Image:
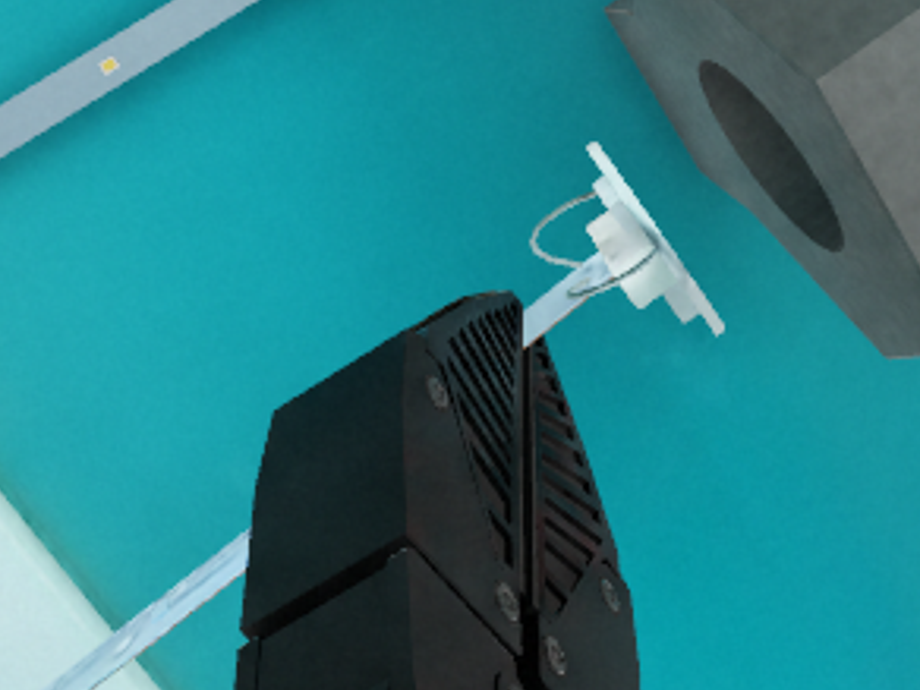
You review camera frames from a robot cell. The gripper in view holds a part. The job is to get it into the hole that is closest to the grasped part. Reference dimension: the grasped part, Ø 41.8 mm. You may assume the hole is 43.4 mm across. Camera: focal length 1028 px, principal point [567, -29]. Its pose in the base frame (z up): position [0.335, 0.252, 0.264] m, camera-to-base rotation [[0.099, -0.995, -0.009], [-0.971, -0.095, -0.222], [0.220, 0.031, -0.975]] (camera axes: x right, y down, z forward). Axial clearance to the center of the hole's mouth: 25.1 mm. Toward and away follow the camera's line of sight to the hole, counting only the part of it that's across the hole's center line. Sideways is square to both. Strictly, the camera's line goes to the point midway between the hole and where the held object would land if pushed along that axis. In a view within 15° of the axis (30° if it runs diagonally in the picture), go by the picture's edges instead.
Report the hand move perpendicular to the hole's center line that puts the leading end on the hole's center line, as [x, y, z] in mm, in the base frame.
[1.0, 0.8, 2.7]
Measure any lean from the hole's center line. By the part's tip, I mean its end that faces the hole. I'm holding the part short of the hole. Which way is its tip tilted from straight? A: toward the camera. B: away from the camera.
A
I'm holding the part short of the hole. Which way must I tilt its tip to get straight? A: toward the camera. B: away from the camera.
B
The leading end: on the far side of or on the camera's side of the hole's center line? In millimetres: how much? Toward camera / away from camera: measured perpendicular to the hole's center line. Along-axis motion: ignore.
Can't tell exactly from this view: probably between 5.0 mm to the camera's side and 7.0 mm to the far side. I'd look again from closer, or from another side.
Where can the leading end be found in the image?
[658, 232]
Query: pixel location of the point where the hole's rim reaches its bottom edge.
[838, 252]
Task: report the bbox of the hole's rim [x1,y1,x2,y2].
[697, 59, 843, 252]
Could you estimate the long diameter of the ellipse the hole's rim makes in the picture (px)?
236 px
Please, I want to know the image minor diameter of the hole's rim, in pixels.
52 px
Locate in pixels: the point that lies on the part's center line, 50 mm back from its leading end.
[440, 390]
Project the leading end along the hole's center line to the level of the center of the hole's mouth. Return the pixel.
[764, 157]
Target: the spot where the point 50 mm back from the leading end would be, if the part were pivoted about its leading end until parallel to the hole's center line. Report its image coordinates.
[434, 391]
